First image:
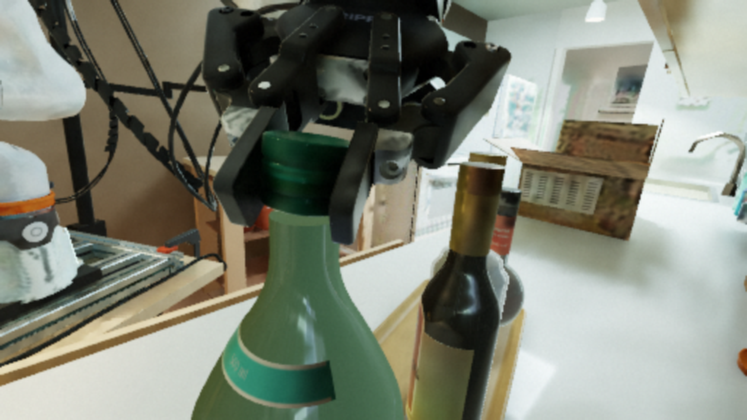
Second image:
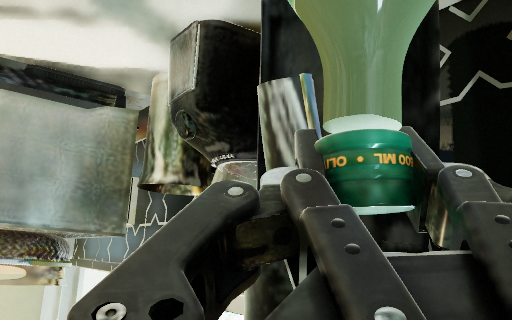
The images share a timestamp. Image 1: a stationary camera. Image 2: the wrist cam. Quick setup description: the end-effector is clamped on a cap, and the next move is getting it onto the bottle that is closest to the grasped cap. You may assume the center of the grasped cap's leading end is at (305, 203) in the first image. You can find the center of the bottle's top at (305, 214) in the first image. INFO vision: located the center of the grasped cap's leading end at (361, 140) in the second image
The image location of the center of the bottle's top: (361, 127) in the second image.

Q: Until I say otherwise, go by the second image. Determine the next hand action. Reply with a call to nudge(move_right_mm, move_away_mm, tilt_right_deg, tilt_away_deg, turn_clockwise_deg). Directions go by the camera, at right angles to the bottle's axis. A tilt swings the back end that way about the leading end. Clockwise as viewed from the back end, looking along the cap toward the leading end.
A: nudge(0.1, -0.3, -4, -2, 0)
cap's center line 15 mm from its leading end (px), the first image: (309, 161)
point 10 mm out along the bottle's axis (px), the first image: (306, 187)
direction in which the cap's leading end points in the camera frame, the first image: [-0.15, 0.95, 0.29]
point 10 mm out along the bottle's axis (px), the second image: (361, 156)
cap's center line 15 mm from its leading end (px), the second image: (364, 185)
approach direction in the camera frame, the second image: [0.06, -0.98, 0.21]
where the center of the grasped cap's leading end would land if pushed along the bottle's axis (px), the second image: (361, 127)
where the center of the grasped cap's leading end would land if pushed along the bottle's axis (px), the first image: (305, 214)
